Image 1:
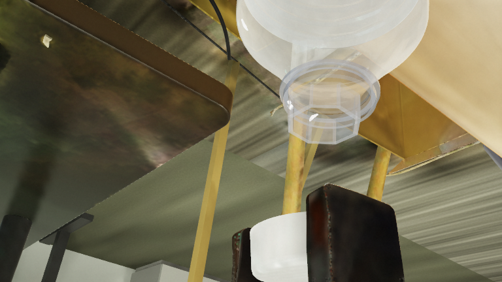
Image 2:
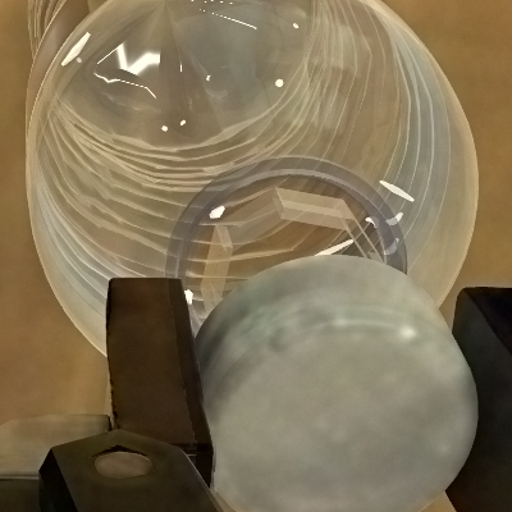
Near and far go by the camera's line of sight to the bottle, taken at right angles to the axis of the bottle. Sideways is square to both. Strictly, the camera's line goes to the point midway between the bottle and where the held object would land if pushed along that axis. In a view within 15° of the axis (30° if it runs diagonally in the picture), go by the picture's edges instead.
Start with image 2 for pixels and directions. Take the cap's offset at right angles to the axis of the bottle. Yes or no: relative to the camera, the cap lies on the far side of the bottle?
No
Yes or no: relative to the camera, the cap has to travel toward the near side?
No
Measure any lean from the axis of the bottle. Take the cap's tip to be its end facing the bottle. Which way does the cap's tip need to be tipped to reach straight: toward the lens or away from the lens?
Away from the lens, by 11°.
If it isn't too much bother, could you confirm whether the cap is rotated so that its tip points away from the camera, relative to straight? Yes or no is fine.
No
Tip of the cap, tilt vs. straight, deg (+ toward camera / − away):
11°
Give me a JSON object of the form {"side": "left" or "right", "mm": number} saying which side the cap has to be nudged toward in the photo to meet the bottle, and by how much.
{"side": "right", "mm": 1}
